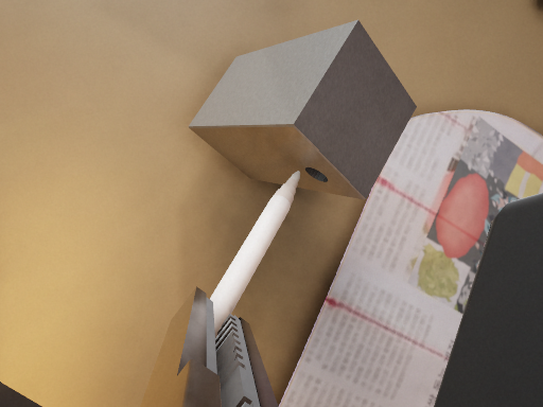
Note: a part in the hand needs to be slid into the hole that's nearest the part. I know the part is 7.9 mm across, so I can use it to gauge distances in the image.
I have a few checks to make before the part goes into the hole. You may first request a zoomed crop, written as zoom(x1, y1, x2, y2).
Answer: zoom(250, 130, 380, 260)
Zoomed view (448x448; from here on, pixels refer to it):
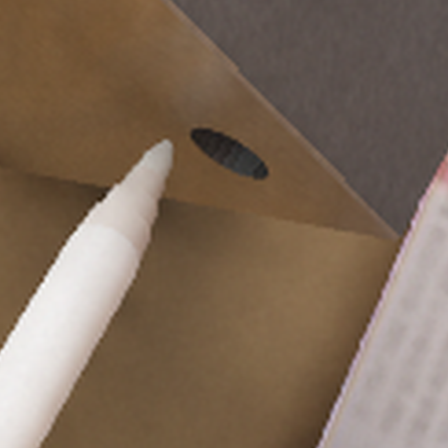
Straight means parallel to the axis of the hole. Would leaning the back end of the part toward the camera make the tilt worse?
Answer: Yes
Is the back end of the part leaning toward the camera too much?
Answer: Yes
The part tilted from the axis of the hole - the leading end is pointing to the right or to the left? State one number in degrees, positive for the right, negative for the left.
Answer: -1
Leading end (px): [168, 144]
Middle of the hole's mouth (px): [229, 153]
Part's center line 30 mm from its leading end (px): [53, 340]
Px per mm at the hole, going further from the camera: 2.8
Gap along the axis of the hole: 2.5 mm
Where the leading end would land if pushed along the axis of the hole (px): [179, 126]
